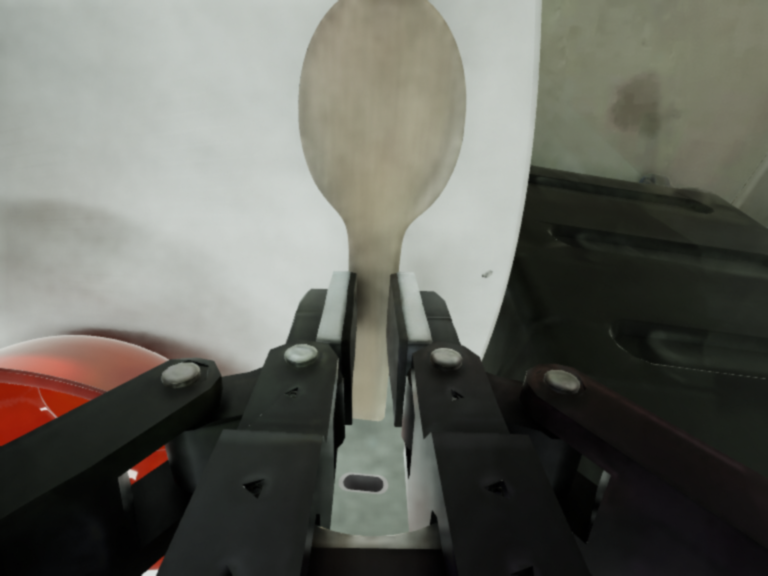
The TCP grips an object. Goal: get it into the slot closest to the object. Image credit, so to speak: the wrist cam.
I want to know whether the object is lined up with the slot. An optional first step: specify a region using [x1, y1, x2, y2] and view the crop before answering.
[210, 316, 470, 576]
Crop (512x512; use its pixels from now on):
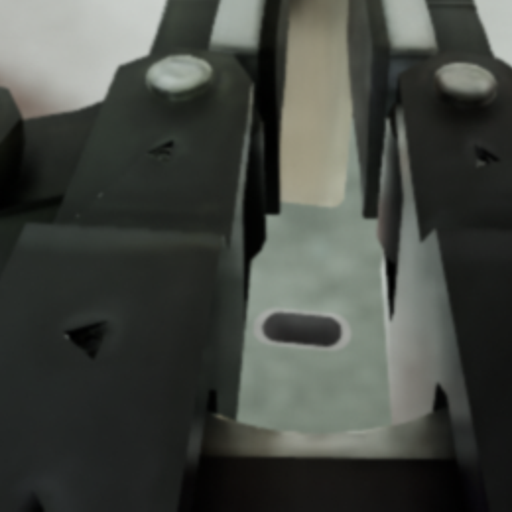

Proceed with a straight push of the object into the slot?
Not yet. Tilt the object's rear end 6° to the far side, pivoting on its leading end. Move the object 14 mm to the near side. Then guide it straight in.
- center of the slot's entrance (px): (302, 328)
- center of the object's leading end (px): (306, 196)
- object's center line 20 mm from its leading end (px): (309, 132)
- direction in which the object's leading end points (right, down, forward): [-0.06, 0.75, 0.66]
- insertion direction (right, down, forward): [-0.04, 0.82, 0.57]
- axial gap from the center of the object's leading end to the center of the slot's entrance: 21 mm
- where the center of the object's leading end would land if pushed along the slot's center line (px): (305, 265)
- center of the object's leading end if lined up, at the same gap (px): (303, 260)
